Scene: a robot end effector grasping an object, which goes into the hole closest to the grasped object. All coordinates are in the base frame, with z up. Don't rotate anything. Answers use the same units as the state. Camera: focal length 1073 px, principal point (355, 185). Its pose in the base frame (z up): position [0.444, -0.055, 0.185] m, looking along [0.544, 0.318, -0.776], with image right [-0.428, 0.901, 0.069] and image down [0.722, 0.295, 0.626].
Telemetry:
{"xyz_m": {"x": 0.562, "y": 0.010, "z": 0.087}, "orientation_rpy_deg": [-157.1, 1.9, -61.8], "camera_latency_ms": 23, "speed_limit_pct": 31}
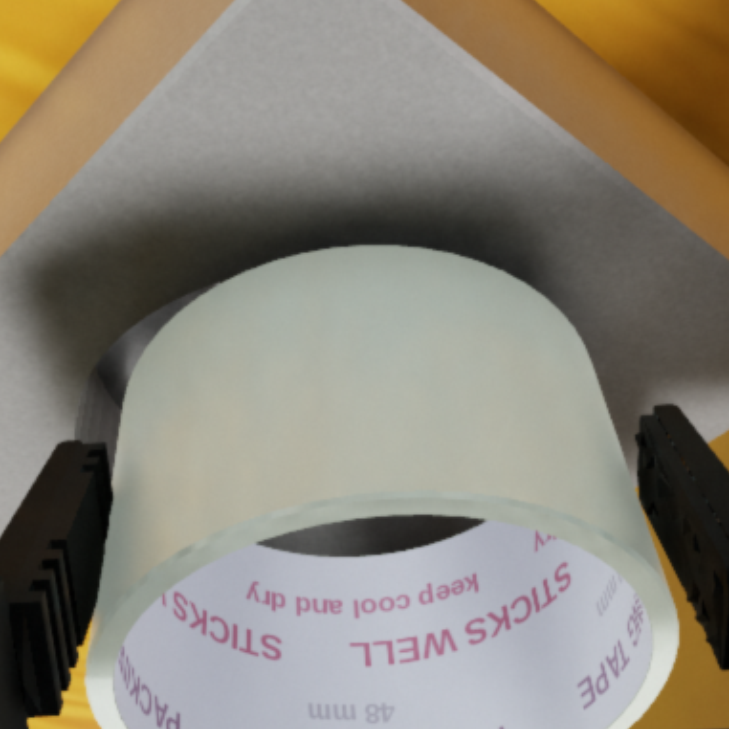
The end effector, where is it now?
{"x": 0.562, "y": 0.010, "z": 0.087}

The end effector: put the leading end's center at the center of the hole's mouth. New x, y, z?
{"x": 0.574, "y": 0.007, "z": 0.082}

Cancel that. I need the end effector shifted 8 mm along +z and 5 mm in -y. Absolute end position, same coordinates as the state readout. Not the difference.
{"x": 0.562, "y": 0.005, "z": 0.095}
